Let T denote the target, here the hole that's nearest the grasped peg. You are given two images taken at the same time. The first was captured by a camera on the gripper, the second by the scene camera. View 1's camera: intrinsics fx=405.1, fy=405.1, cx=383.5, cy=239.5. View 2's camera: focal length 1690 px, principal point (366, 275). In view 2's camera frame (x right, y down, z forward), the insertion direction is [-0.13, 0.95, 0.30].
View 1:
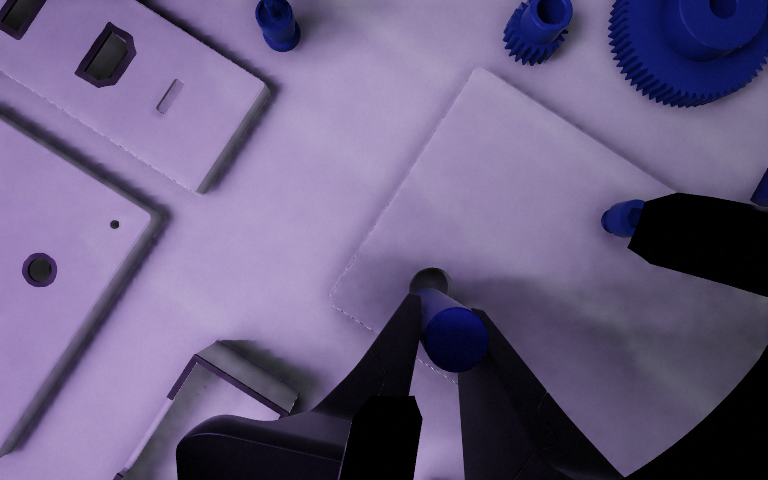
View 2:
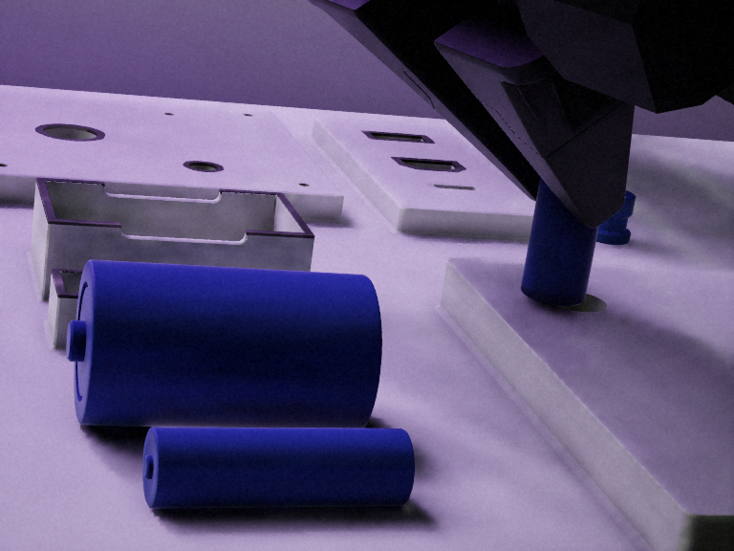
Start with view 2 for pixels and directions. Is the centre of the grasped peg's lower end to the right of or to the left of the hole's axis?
left
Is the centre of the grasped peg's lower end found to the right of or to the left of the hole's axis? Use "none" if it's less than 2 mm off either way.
left
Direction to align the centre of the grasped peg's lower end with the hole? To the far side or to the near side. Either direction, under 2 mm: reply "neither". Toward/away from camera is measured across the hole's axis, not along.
far side
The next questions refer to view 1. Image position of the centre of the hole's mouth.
(432, 290)
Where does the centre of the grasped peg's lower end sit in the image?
(427, 309)
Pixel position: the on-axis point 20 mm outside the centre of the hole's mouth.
(441, 297)
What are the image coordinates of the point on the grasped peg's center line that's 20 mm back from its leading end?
(436, 319)
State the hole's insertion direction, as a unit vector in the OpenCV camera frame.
[-0.03, 0.02, 1.00]
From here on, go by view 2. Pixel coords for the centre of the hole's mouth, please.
(573, 300)
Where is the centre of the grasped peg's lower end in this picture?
(552, 295)
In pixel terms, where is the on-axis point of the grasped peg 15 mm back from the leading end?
(563, 237)
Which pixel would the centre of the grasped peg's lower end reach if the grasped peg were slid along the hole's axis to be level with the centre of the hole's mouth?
(551, 301)
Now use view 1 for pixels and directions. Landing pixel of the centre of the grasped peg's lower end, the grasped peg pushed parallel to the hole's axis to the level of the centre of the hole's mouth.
(427, 308)
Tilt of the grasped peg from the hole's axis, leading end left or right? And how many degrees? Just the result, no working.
left, 1°
